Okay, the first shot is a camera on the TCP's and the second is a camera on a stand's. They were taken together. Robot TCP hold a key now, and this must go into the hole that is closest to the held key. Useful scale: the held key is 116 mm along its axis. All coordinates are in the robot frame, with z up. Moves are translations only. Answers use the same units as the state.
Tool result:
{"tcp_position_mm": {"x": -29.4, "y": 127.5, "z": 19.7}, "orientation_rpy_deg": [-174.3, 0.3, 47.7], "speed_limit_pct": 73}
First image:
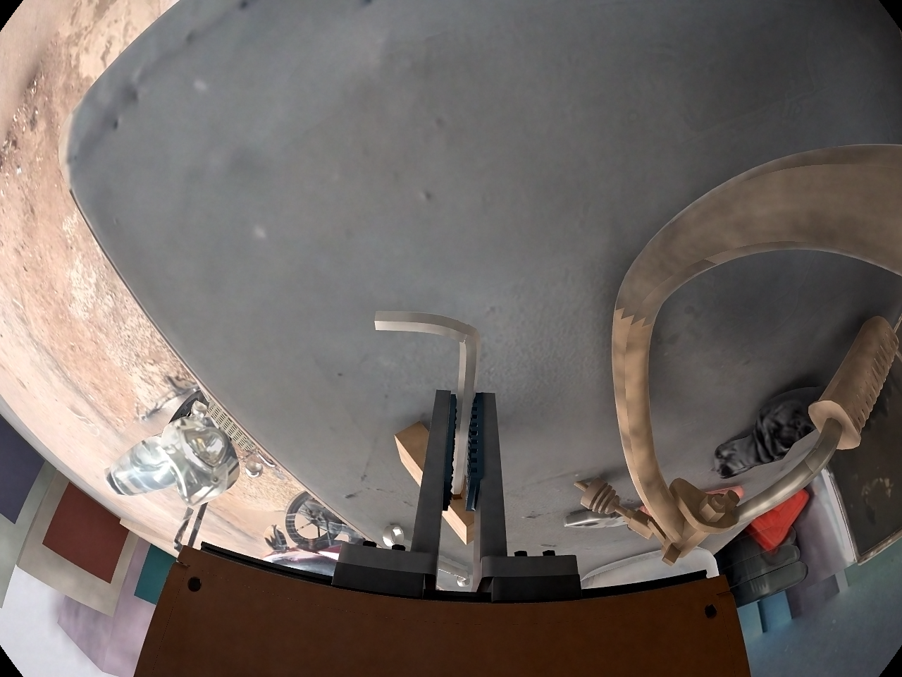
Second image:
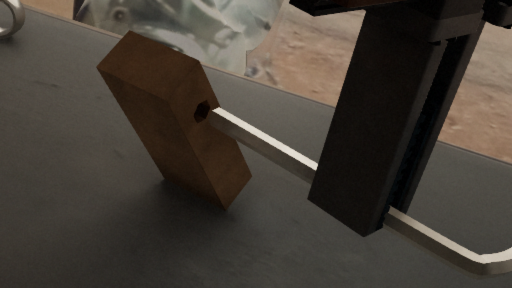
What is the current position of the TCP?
{"x": -29.4, "y": 127.5, "z": 19.7}
